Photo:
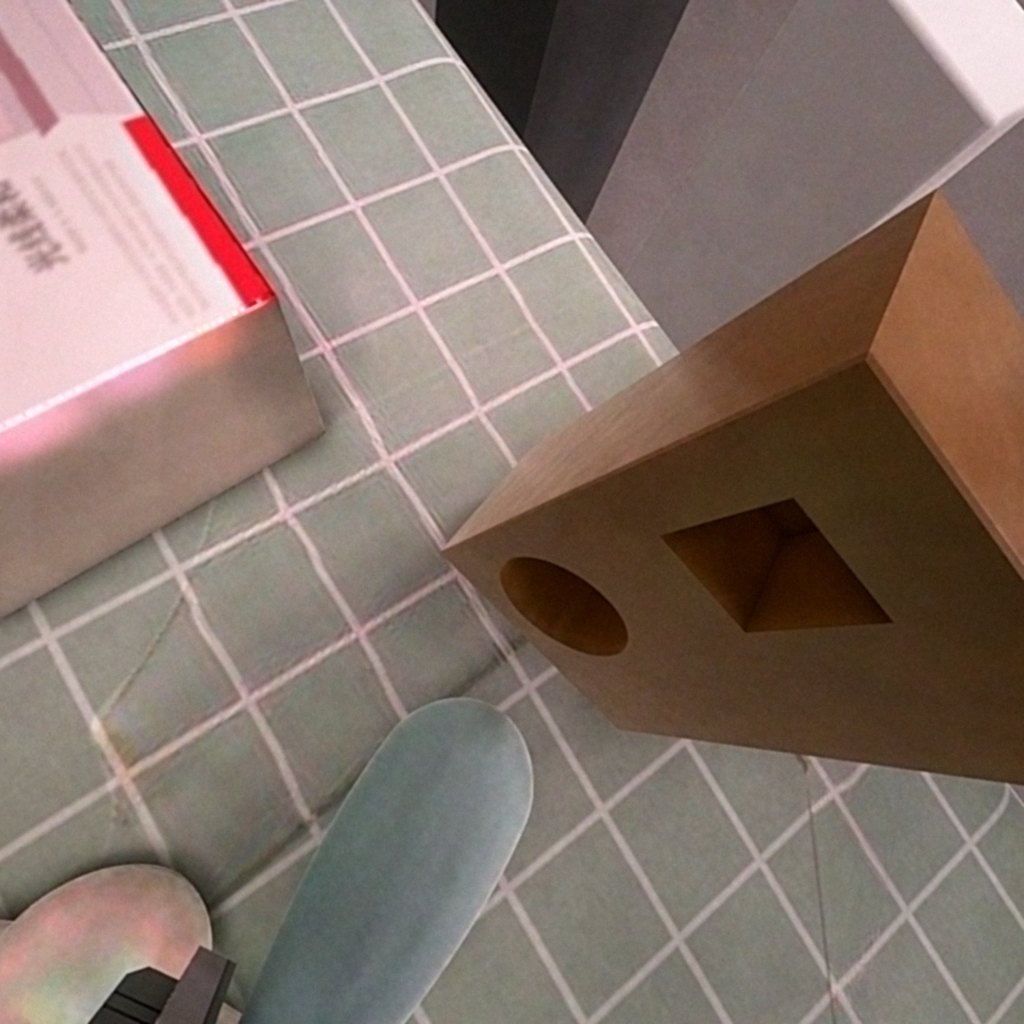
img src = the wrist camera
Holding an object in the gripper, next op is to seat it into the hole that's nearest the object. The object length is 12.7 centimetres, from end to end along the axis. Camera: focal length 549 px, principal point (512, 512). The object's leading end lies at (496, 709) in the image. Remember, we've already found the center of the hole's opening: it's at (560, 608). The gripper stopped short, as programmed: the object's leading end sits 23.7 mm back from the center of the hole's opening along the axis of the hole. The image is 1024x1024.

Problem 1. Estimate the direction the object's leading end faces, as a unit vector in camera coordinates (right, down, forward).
[0.50, -0.70, 0.51]
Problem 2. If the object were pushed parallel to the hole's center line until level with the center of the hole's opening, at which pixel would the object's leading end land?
(554, 621)
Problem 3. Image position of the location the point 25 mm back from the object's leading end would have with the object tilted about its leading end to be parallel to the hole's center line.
(418, 826)
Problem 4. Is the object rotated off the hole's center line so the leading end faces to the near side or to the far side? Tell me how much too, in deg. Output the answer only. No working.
1.0° to the near side
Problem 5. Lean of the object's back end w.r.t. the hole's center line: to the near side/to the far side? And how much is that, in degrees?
1.0° to the far side
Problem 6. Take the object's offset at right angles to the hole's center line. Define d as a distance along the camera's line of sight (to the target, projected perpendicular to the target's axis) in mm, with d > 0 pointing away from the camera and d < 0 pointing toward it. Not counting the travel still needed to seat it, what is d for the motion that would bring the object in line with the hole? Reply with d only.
-7
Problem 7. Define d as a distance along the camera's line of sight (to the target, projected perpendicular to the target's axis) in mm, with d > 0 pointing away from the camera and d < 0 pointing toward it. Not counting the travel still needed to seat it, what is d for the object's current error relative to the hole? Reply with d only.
7
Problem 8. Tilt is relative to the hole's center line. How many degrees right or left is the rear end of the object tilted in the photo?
3.1° right.
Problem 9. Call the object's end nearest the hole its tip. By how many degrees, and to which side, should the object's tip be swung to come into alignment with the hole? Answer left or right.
3.1 degrees, right
